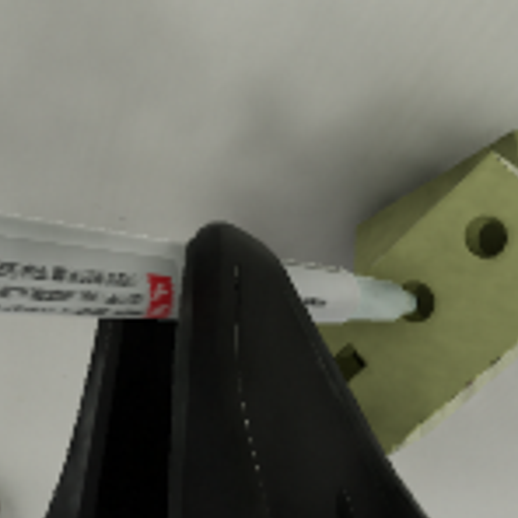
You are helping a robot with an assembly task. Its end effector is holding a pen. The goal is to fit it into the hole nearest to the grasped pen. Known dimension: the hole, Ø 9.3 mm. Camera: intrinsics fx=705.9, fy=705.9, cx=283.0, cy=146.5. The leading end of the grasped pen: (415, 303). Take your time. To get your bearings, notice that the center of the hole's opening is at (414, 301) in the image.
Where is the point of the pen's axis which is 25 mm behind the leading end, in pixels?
(359, 297)
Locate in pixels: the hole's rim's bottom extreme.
(417, 323)
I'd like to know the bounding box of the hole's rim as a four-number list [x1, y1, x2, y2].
[395, 280, 434, 322]
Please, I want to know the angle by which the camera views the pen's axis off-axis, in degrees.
26
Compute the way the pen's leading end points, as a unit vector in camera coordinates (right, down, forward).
[0.59, 0.22, 0.78]
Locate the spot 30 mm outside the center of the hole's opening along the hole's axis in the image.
(361, 305)
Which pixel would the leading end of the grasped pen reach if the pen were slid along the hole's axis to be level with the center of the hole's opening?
(416, 303)
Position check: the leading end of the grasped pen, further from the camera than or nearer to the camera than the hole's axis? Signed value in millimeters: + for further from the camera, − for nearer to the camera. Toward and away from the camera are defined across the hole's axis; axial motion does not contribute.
0
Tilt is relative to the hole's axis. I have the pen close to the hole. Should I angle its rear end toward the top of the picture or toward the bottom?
Bottom
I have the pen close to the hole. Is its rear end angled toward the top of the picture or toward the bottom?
Top
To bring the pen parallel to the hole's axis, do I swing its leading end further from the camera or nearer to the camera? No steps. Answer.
Further
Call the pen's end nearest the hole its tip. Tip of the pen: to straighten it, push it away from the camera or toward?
Away
